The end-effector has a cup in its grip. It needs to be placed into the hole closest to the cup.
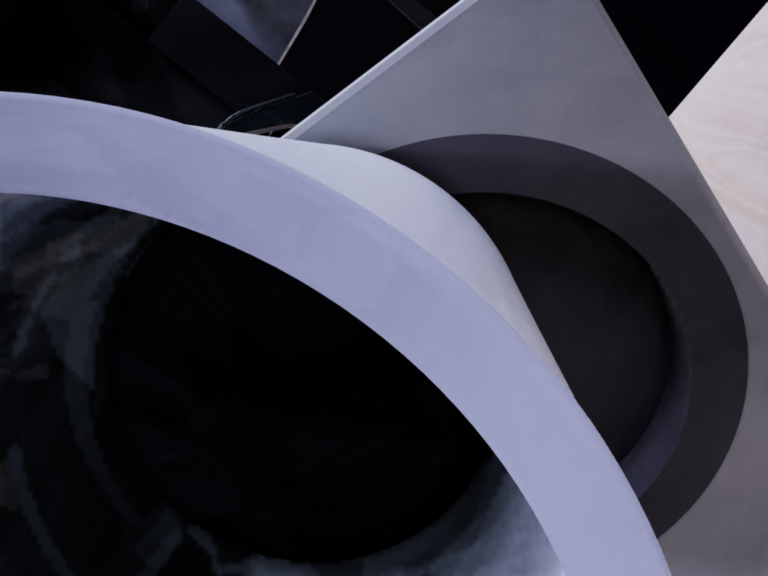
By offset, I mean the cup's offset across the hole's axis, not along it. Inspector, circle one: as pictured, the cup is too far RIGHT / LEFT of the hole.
Left

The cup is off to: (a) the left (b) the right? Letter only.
a

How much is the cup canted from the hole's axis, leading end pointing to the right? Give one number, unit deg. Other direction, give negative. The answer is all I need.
2.9

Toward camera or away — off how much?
9.5 mm toward the camera.

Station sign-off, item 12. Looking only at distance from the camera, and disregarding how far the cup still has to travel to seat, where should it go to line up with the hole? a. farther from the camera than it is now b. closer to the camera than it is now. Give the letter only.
a

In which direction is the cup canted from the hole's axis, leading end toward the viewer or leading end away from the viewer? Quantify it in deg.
away, 11.6°

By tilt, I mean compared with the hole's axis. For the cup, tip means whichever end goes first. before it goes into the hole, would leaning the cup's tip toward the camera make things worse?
no

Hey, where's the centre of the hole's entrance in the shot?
x=475, y=396

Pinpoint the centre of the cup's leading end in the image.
x=311, y=363

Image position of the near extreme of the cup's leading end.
x=330, y=144

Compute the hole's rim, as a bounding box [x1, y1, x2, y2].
[270, 193, 691, 561]

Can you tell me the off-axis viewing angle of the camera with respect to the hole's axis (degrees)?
30.5°

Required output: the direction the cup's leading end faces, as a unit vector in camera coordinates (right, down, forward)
[0.10, -0.18, 0.98]

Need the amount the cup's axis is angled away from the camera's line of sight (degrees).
19.6°

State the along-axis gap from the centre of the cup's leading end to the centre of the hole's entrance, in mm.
10.7 mm

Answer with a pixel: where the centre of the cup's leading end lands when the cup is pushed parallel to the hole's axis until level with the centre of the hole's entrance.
x=319, y=339

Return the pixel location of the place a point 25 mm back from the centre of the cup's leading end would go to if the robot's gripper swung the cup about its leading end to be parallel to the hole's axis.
x=286, y=437

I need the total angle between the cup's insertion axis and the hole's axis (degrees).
11.9°
